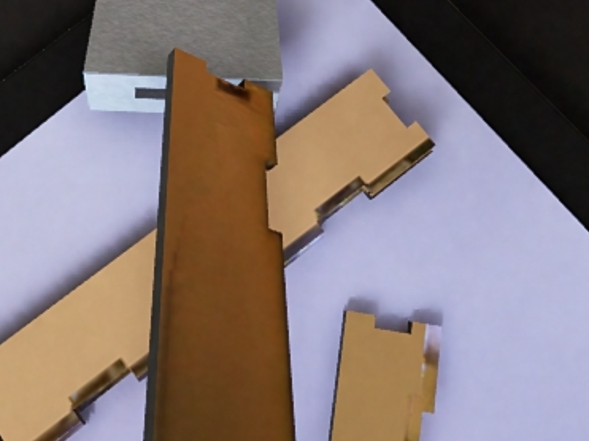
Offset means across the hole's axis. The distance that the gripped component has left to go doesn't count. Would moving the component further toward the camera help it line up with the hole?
No
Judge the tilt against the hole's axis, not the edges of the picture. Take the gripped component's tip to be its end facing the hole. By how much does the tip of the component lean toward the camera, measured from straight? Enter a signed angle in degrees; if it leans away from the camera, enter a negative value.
2.0°
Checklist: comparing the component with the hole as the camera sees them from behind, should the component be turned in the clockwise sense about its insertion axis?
No
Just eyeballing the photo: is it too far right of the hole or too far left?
It's too far right.
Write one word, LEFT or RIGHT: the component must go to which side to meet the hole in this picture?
LEFT
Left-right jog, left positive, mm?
7.0 mm
